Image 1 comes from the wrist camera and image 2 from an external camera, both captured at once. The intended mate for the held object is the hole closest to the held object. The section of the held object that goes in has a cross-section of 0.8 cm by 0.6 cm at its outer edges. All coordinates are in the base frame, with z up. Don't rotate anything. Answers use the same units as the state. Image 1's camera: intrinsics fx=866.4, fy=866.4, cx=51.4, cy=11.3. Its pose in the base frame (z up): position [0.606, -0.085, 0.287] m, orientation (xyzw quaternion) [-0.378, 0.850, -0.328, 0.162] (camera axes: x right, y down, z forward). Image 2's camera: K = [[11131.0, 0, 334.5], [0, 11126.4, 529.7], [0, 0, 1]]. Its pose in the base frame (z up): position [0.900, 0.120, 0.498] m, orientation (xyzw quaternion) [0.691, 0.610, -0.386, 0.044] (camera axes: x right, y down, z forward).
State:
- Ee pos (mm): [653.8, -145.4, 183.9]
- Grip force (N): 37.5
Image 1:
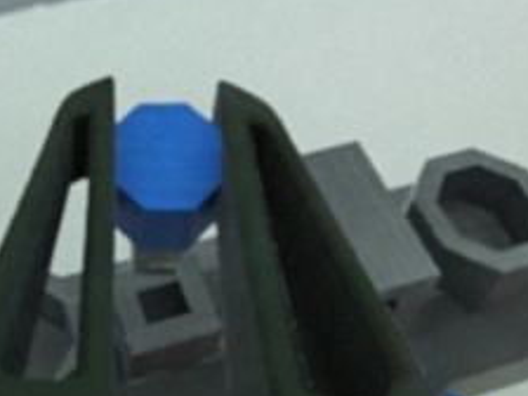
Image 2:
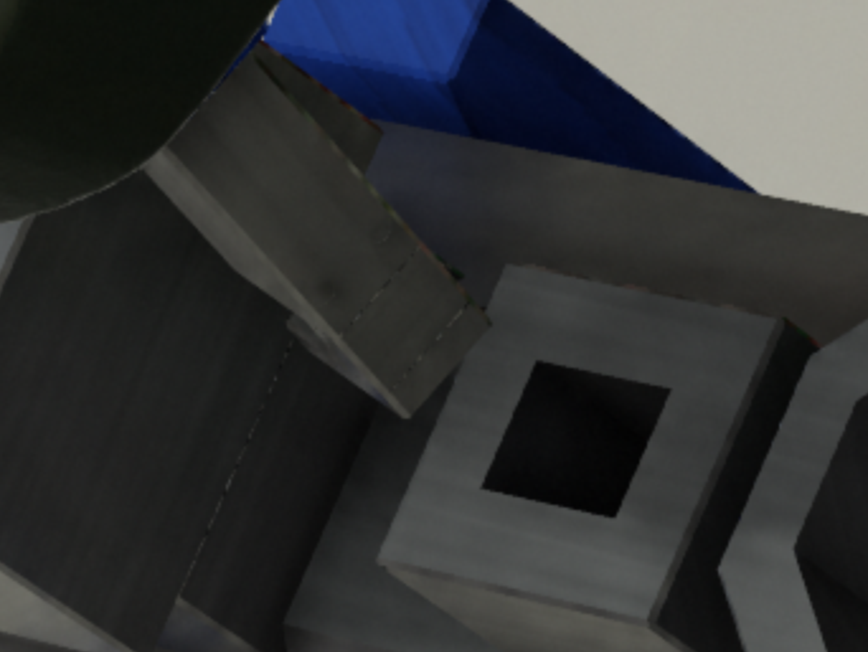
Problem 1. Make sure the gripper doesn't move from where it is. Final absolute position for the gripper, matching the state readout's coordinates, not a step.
[653.8, -145.4, 183.9]
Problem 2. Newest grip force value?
37.5 N
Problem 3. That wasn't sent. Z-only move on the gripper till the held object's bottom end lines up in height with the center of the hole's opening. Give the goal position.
[653.8, -145.4, 168.5]
